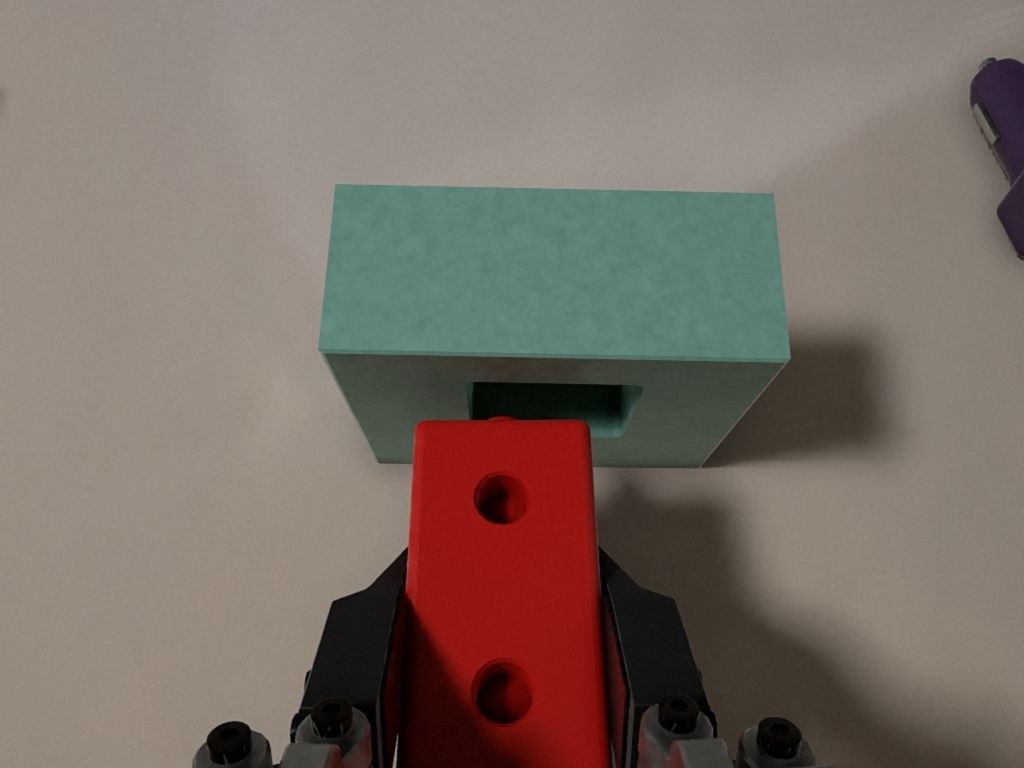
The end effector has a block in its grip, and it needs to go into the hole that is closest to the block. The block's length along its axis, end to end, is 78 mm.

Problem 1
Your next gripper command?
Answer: Tilt the block's rear end 11 degrees to the far side, pivoting on its leading end. Shift the block 10.7 mm right and 3.4 mm to the far side. Then guide it straight in.

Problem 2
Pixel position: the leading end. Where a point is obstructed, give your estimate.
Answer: (502, 422)

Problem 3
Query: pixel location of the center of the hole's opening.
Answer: (550, 412)

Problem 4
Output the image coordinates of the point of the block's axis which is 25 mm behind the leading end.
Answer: (502, 528)

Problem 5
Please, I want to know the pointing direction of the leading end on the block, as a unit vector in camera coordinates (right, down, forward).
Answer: [-0.01, -0.85, 0.52]

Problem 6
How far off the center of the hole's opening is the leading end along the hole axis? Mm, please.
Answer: 3.6 mm

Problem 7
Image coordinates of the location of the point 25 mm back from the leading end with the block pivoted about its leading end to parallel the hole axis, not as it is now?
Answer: (499, 535)

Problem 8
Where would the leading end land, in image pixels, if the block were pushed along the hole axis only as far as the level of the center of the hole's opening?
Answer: (502, 406)
